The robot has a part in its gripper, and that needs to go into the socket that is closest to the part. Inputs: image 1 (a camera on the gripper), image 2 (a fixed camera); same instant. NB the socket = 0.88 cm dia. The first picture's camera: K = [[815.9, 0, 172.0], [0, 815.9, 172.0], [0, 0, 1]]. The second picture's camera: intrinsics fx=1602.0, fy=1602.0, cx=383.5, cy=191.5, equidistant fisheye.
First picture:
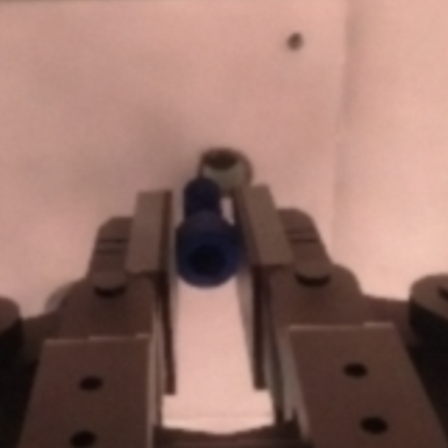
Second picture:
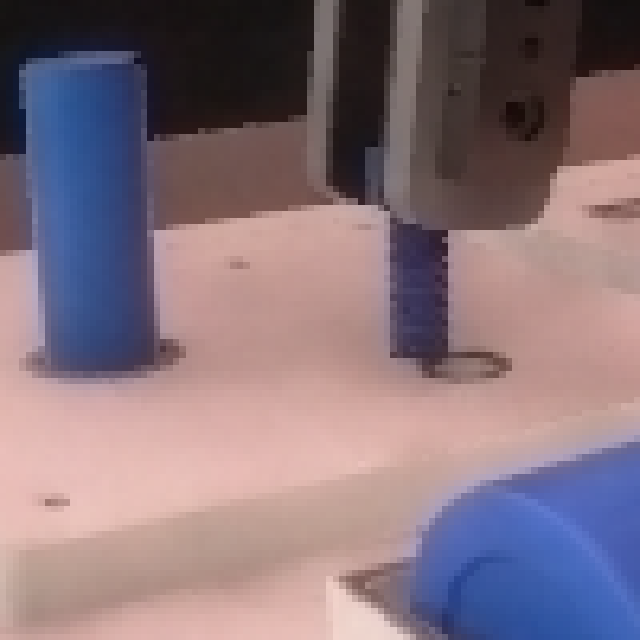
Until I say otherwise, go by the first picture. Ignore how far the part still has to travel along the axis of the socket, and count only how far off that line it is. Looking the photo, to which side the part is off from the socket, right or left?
Left
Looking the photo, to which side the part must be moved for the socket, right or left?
Right
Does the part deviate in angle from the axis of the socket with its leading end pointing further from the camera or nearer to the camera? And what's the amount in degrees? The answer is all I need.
Further, 1.6 deg
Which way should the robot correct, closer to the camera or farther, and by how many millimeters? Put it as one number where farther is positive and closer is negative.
-4 mm
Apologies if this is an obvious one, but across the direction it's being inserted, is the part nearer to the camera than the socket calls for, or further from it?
further
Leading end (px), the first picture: (201, 192)
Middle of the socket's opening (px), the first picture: (223, 173)
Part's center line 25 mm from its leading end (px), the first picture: (205, 252)
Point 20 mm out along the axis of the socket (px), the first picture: (229, 220)
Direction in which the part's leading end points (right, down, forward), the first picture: [0.00, -0.44, 0.90]
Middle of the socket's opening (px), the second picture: (464, 364)
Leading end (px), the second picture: (418, 352)
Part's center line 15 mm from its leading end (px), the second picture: (418, 241)
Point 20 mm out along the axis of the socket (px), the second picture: (461, 215)
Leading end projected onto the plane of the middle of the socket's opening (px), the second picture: (419, 361)
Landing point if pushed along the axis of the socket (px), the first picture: (201, 190)
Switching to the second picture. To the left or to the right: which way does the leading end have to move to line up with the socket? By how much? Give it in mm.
Right, 6 mm
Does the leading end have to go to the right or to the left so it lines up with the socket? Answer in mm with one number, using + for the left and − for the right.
-6
